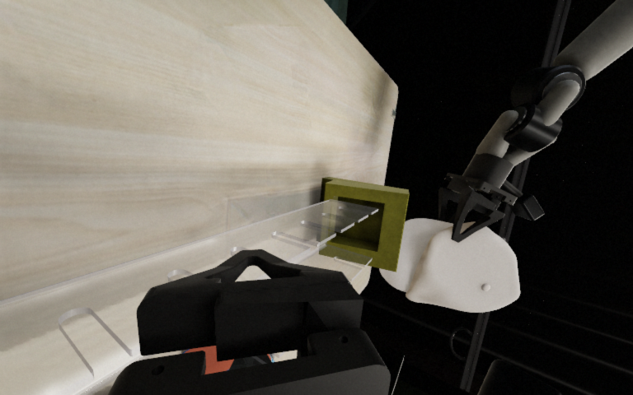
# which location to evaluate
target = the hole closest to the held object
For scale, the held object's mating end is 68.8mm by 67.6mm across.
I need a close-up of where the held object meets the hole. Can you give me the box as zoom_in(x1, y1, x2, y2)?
zoom_in(260, 120, 460, 320)
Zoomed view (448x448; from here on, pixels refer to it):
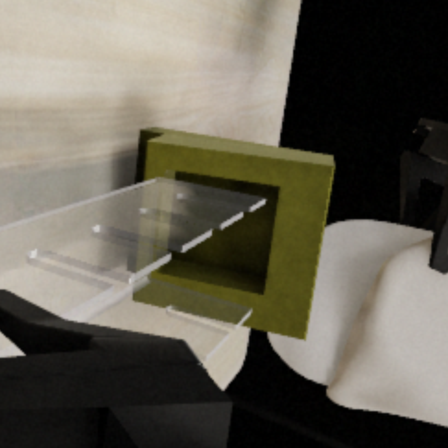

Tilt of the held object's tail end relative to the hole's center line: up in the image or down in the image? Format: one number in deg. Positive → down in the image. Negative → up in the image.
-1

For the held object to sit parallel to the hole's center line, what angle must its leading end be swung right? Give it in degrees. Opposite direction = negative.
-13

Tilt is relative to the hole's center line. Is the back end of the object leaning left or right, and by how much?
Left, 13°

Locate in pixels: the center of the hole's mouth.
[213, 231]

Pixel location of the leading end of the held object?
[202, 242]

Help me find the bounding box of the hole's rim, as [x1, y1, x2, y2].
[154, 169, 279, 295]

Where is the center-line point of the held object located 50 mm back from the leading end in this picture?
[161, 266]

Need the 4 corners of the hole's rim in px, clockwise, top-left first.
[165, 169], [279, 186], [263, 295], [154, 272]

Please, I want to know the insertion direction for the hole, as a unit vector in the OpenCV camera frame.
[0.33, -0.17, 0.93]

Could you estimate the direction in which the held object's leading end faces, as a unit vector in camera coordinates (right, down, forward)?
[0.53, -0.14, 0.84]

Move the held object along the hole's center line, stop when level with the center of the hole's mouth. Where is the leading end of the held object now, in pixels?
[209, 231]
